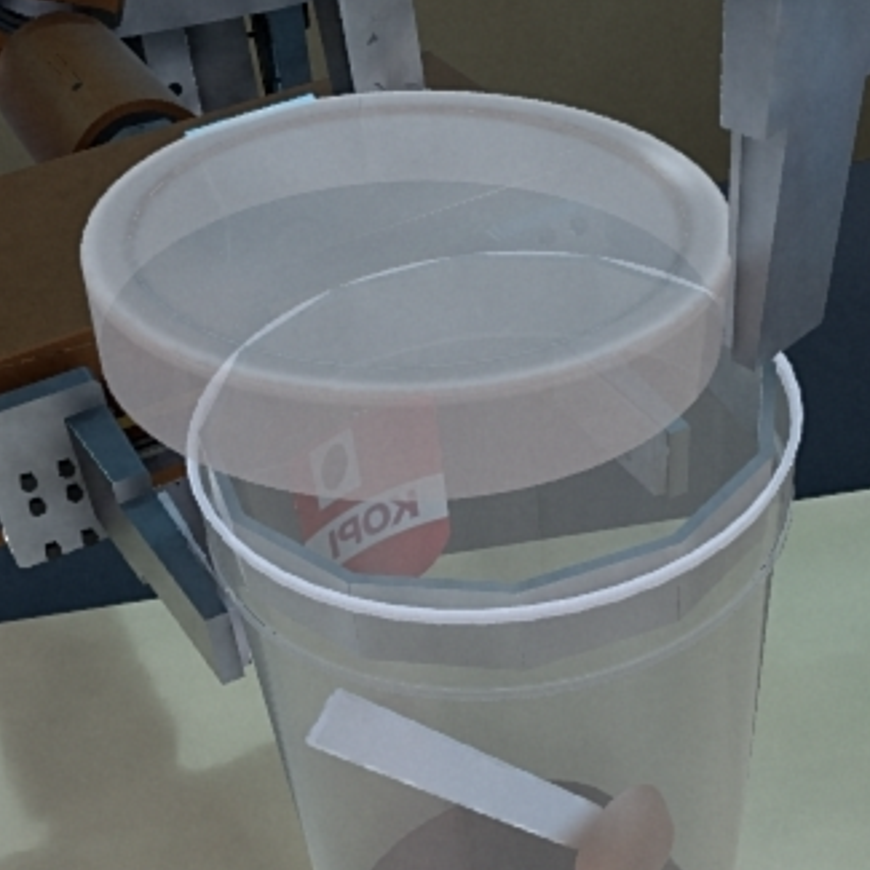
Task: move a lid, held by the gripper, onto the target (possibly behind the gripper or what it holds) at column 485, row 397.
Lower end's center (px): (410, 315)
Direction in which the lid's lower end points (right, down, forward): [0.02, 0.75, 0.66]
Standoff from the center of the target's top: 0.008 m
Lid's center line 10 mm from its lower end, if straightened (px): (403, 258)
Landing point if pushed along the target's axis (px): (415, 359)
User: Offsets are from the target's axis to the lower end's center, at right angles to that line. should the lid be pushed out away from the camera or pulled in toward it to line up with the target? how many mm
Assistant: pulled in toward the camera, 13 mm
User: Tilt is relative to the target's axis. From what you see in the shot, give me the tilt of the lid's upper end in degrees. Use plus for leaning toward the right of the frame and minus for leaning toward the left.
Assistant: 5°
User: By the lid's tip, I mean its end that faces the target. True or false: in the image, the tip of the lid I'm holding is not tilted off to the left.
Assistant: False
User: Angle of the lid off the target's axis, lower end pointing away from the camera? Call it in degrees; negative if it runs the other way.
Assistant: -1
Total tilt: 5°
